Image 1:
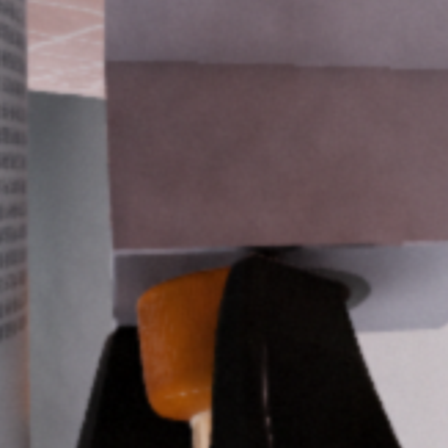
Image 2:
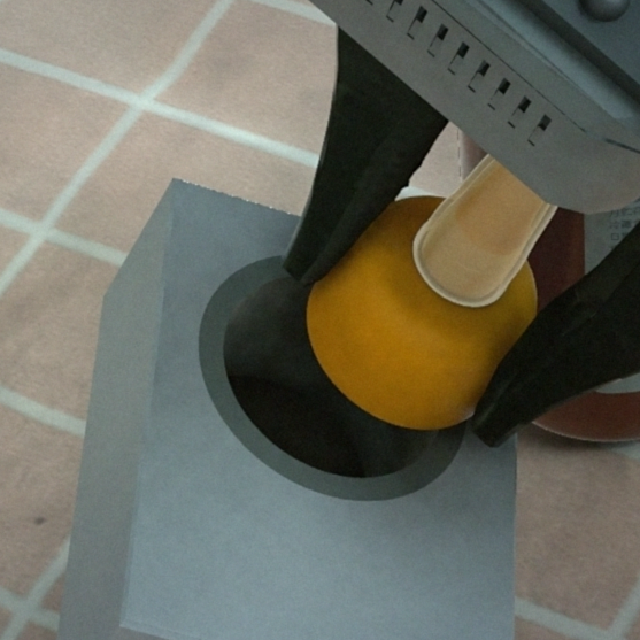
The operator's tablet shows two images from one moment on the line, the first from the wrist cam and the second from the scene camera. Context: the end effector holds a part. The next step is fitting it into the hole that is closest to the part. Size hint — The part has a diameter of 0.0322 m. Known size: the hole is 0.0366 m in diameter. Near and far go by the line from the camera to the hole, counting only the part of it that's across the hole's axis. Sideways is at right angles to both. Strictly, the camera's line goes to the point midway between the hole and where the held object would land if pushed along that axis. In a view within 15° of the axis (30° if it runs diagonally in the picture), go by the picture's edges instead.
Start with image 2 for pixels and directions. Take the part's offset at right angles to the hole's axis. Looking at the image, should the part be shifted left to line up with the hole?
Yes
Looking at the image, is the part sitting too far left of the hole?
No
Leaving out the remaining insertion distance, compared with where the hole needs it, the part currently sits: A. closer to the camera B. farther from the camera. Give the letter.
B
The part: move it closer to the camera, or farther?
Closer
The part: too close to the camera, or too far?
Too far
